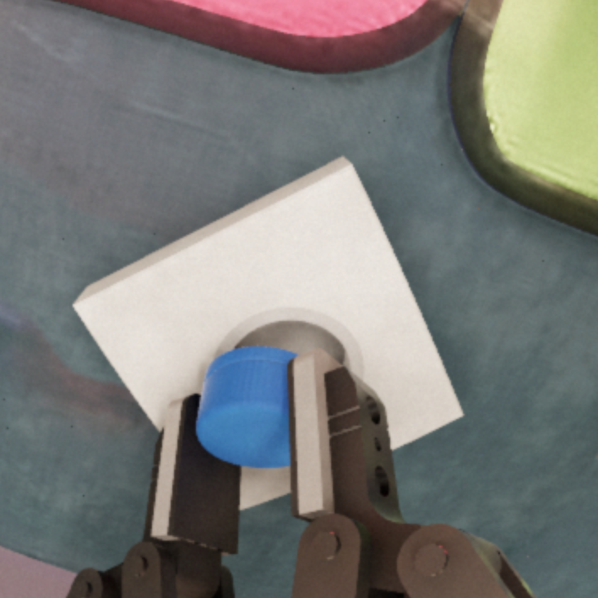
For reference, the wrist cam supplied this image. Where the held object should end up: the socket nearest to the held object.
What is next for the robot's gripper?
Tilt the held object's rear end 8 deg right and 21 deg closer to the camera, pivoting on its leading end. Move the held object 6.0 mm right and 2.8 mm farther from the camera. Then slide it straight in.
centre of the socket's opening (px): [288, 376]
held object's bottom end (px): [265, 383]
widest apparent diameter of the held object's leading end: 121 px
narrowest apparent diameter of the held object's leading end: 71 px
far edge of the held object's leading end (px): [271, 416]
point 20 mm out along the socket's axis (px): [293, 420]
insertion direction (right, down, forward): [0.00, -0.21, 0.98]
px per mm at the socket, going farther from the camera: 3.2
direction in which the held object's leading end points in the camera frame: [0.11, -0.54, 0.83]
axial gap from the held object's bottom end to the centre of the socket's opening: 7.4 mm
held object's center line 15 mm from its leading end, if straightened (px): [266, 418]
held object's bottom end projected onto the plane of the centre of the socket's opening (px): [264, 368]
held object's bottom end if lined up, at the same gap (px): [290, 391]
